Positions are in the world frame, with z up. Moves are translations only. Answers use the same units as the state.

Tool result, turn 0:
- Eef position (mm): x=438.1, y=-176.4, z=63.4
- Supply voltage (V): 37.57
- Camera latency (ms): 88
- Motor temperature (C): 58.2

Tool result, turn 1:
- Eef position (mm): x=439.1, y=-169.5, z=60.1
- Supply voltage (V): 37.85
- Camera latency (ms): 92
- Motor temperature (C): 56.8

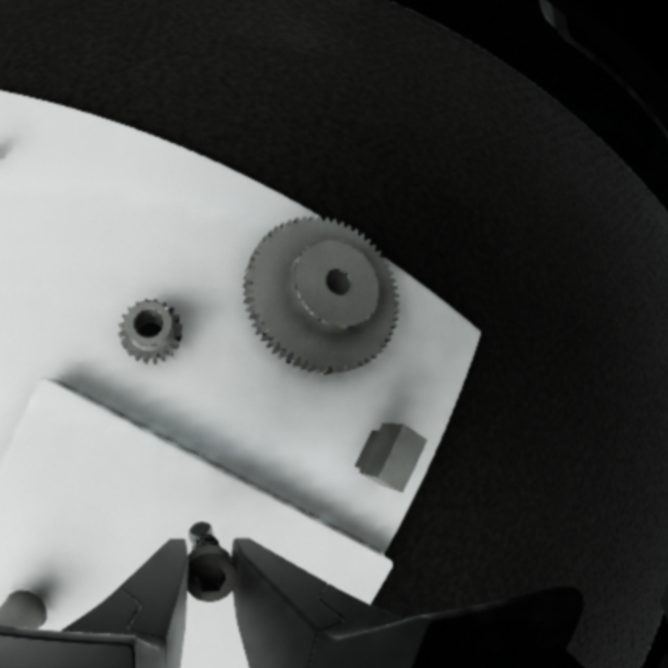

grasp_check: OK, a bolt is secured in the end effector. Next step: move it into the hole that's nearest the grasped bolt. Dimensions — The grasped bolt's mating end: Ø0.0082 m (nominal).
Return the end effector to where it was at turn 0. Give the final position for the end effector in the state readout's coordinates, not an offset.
x=438.1, y=-176.4, z=63.4
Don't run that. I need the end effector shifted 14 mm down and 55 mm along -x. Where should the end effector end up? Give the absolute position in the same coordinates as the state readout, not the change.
x=384.1, y=-169.5, z=46.1
